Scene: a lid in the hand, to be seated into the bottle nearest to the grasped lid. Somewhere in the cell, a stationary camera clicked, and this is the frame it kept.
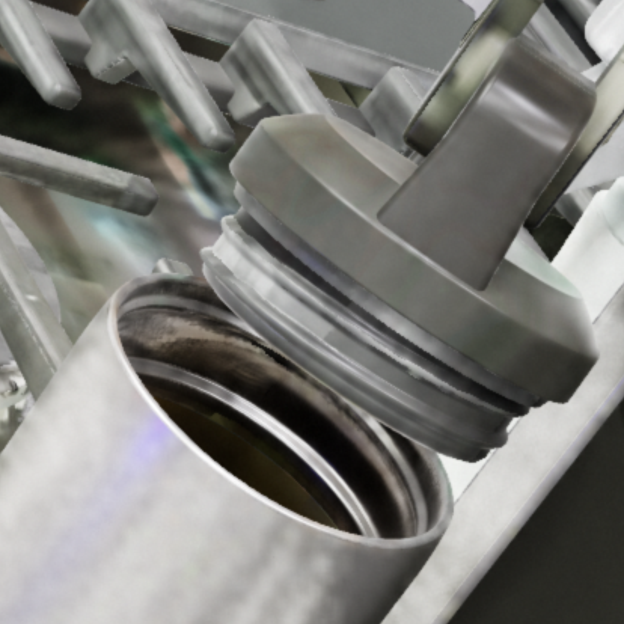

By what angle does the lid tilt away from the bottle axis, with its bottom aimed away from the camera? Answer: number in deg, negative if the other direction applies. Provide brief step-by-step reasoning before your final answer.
If it were straight, the lid would be seen about 67° from end-on
It's seen about 82° from end-on
Its rear end leans 82 - 67 = 15° further from the camera, so its bottom points nearer to the camera
Answer: -15
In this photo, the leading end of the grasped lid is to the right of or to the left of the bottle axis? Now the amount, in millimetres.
Right, 4.0 mm
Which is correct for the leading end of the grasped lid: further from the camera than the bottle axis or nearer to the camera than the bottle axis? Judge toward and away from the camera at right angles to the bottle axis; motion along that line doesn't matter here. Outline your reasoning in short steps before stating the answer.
Bottom at (337, 368), bottle at (282, 406)
Gap along the axis ≈ 9.0 mm
Pushed straight in, it lands at (311, 404)
Its miss has a component of 18.2 px further from the camera
Scale that way ≈ 2.25 px/mm
Offset = 18.2 / 2.25 = 8.1 mm
Answer: Further
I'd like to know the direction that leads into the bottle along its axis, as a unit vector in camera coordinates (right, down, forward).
[-0.51, 0.75, 0.41]
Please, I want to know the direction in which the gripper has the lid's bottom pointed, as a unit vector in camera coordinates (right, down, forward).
[-0.56, 0.81, 0.15]
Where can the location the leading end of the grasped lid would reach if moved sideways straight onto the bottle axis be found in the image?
(309, 369)
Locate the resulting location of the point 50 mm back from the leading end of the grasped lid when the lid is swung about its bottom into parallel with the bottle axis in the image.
(489, 156)
